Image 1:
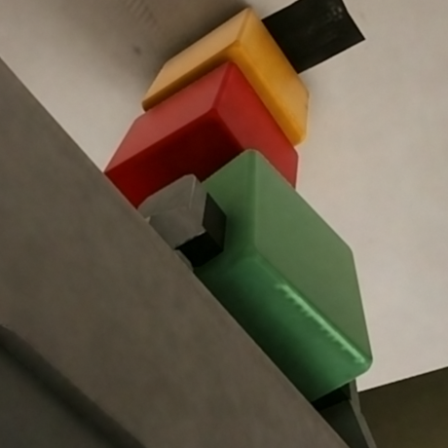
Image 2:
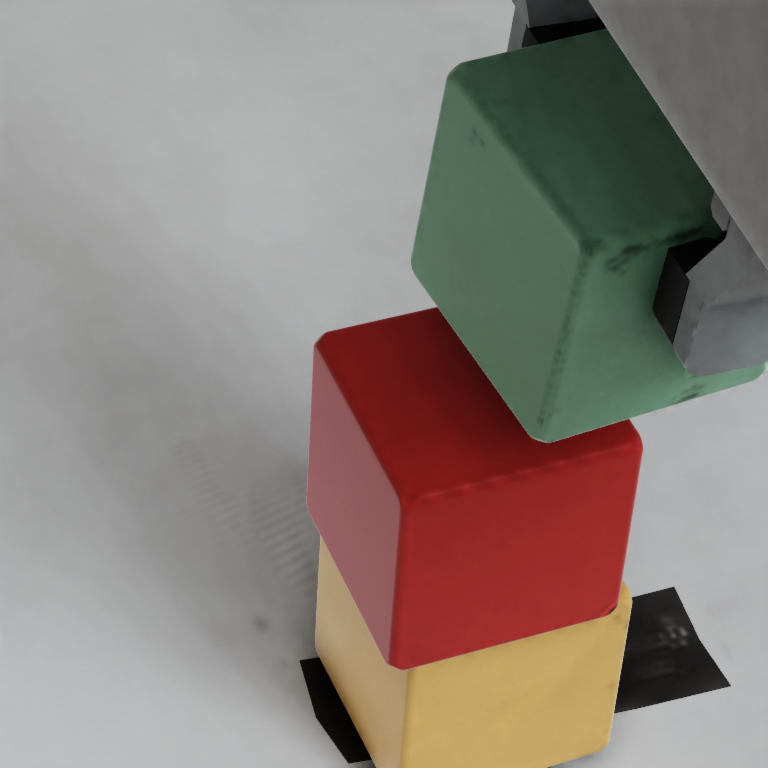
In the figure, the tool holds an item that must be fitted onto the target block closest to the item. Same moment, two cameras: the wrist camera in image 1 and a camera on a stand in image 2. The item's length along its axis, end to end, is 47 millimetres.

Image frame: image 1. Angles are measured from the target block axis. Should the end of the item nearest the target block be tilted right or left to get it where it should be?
right

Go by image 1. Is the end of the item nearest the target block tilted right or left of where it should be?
left

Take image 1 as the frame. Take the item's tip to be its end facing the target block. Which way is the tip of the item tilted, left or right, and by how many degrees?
Left, 5 degrees

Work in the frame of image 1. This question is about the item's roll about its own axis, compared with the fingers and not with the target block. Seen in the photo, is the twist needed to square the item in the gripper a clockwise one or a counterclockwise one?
It's a clockwise twist.

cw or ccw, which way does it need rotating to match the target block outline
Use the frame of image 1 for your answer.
cw

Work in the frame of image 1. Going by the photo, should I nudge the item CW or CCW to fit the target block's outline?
Nudge it 6° CW.

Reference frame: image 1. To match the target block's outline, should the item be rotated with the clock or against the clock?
with

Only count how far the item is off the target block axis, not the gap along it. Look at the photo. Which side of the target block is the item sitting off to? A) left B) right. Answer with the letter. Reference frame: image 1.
B
